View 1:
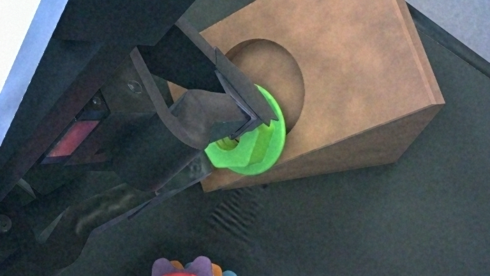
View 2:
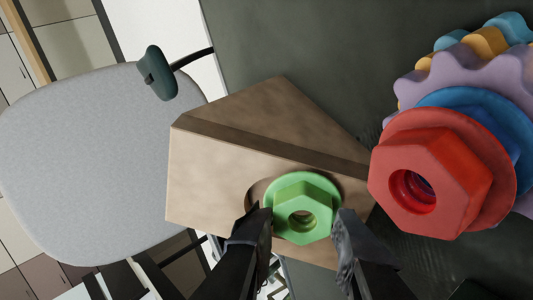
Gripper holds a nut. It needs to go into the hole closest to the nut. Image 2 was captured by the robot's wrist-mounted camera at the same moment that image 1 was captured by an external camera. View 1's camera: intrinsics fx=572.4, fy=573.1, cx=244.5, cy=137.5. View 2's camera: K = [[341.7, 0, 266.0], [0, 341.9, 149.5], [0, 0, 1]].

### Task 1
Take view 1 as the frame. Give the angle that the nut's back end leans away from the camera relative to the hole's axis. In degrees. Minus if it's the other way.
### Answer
4

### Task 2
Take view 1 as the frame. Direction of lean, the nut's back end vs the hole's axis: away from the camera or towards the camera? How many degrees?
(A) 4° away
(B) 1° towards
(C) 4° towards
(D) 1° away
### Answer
A

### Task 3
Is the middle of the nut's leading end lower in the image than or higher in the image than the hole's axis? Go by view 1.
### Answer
Lower

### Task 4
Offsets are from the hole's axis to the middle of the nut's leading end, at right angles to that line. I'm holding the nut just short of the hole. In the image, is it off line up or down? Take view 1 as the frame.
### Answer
down

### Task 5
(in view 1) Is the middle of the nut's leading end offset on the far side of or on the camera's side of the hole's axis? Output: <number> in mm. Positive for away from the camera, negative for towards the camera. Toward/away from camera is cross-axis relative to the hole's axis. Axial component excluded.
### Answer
2

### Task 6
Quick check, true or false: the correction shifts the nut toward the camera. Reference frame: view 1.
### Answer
True

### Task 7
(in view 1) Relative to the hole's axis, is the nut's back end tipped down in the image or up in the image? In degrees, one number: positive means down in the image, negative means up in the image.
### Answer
5

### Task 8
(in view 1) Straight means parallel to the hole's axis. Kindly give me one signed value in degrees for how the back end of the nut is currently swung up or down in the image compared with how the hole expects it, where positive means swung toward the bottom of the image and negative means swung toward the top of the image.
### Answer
+5°

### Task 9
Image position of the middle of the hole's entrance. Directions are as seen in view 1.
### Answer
(256, 92)

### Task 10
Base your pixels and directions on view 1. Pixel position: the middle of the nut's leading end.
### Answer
(246, 128)

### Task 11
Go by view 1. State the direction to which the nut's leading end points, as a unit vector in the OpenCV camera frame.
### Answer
[0.57, -0.16, 0.81]

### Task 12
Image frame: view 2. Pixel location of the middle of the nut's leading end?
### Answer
(301, 202)

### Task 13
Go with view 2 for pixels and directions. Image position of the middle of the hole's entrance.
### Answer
(284, 209)

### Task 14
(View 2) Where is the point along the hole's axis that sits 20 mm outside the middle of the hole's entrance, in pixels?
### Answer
(277, 240)

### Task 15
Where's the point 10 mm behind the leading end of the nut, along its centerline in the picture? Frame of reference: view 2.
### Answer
(302, 217)

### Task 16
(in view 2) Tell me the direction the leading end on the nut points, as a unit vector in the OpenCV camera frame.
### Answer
[0.08, -0.49, 0.87]

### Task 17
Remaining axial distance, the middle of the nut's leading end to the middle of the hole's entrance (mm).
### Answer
5 mm

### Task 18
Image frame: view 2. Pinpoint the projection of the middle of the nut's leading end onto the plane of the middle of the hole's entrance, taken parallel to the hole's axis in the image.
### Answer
(303, 195)

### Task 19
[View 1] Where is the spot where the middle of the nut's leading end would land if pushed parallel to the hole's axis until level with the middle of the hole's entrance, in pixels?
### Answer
(253, 127)
